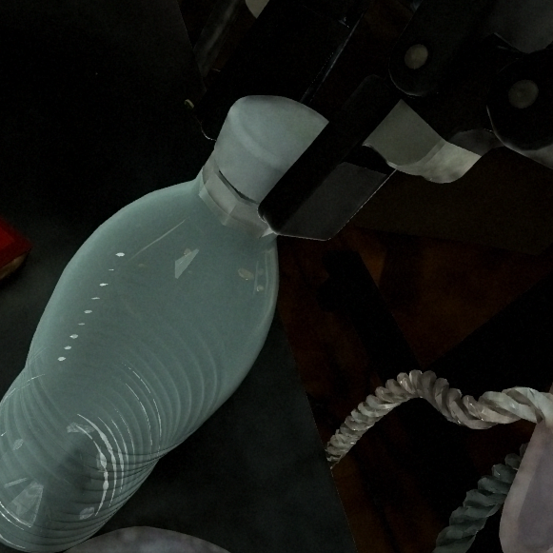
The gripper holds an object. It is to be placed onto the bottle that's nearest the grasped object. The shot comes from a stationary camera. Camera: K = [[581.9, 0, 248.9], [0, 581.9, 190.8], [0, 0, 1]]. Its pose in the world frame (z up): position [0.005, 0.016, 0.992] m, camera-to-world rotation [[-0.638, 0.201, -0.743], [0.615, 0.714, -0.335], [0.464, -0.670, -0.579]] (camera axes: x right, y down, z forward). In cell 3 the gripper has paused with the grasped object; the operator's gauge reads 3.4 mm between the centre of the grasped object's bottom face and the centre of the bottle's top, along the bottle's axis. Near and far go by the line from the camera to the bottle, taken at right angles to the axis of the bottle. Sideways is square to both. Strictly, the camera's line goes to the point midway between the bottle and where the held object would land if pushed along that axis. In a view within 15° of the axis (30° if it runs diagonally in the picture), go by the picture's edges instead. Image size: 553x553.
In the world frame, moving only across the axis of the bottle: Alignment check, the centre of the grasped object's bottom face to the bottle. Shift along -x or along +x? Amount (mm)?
+x, 1.6 mm
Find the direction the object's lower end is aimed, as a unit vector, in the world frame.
[-0.08, 0.09, -0.99]
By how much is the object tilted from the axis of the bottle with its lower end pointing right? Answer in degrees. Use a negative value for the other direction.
7
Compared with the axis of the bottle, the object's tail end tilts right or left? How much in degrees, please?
left, 7°
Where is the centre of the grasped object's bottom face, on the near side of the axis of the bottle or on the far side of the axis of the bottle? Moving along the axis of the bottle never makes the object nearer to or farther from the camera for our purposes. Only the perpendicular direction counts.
far side
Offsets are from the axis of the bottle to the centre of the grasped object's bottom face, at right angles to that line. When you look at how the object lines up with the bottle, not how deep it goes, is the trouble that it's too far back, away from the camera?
Yes
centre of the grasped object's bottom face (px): [272, 168]
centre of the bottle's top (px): [258, 176]
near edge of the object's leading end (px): [250, 200]
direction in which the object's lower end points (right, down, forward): [-0.35, 0.72, 0.60]
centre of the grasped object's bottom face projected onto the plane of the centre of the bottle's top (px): [265, 178]
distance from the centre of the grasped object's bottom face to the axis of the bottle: 2.0 mm
